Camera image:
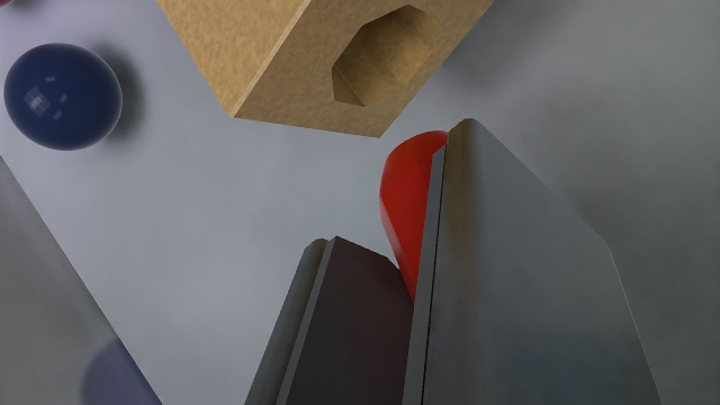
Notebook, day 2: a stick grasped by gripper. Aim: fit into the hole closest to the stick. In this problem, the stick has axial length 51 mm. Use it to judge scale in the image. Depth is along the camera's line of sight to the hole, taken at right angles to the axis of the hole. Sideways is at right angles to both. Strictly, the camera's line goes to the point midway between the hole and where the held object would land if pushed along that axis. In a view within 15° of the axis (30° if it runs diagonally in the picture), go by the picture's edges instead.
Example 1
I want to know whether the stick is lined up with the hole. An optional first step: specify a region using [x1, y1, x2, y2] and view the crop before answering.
[240, 0, 520, 280]
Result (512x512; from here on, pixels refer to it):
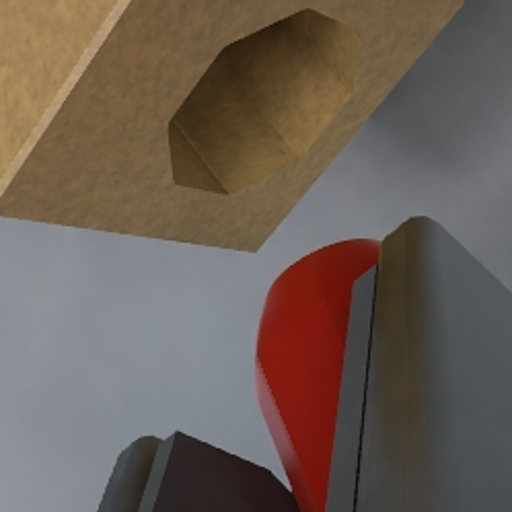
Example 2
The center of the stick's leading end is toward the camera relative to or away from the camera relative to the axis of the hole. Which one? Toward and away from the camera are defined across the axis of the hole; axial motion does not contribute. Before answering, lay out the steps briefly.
Leading end at [329, 279], hole at [265, 108]
Gap along the axis ≈ 14.8 mm
Pushed straight in, it lands at [232, 156]
Its miss has a component of 15.6 px away from the camera
Scale that way ≈ 6.6 px/mm
Offset = 15.6 / 6.6 = 2.4 mm
Final answer: away
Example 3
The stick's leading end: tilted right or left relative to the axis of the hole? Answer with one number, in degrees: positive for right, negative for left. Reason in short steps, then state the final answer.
Leading end at [329, 279]
10 mm back along its center line: [377, 384]
If it were straight, that would be at [402, 372]
The difference has a component of 26.8 px left
At about 13.15 px/mm, that's 26.8 / 13.15 = 2.0 mm
Its tail end leans asin(2.0 / 10) = 12° that way, so its leading end points right
Final answer: 12
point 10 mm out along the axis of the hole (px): [332, 189]
